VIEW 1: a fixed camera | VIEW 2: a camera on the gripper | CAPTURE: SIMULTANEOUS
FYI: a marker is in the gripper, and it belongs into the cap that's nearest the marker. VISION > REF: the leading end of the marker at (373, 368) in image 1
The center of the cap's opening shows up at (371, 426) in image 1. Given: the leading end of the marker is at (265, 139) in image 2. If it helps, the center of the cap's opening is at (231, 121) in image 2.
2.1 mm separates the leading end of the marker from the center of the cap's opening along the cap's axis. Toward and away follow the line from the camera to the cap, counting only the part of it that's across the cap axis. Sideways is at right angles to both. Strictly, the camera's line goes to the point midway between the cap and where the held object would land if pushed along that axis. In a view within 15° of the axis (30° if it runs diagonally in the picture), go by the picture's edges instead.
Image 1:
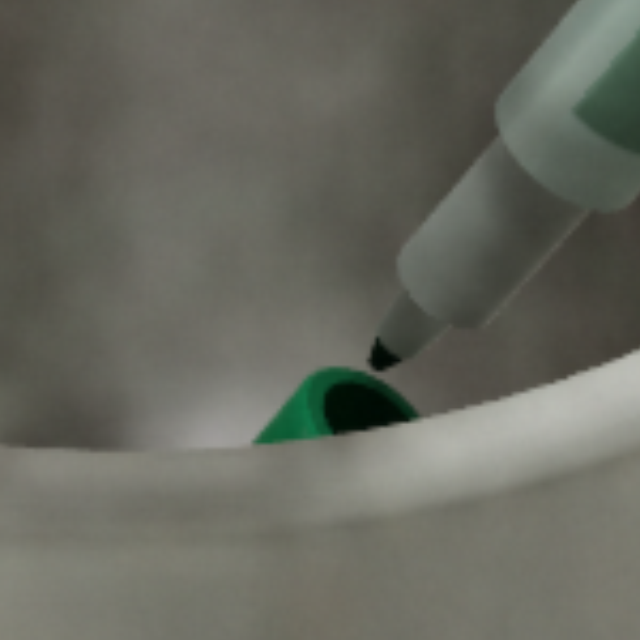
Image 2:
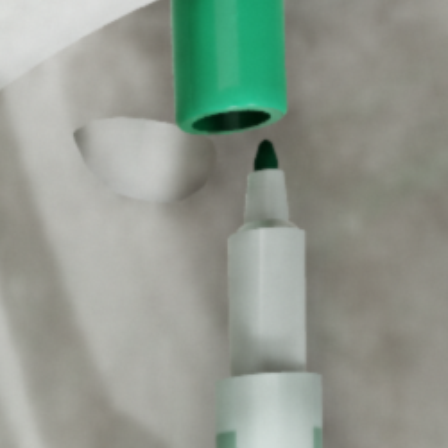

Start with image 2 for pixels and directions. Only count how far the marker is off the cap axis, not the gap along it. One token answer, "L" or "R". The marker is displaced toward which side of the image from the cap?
R
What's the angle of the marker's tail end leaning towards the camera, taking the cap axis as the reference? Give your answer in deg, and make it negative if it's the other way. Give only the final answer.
0.7
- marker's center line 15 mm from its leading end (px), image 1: (504, 218)
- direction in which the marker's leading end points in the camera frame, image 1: [-0.45, 0.62, 0.64]
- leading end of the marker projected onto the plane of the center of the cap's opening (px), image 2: (264, 115)
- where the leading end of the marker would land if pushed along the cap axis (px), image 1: (355, 388)
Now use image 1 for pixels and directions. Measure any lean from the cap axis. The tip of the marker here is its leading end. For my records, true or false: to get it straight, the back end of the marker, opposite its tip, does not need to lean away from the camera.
False
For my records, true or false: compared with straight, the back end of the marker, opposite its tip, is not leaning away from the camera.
True
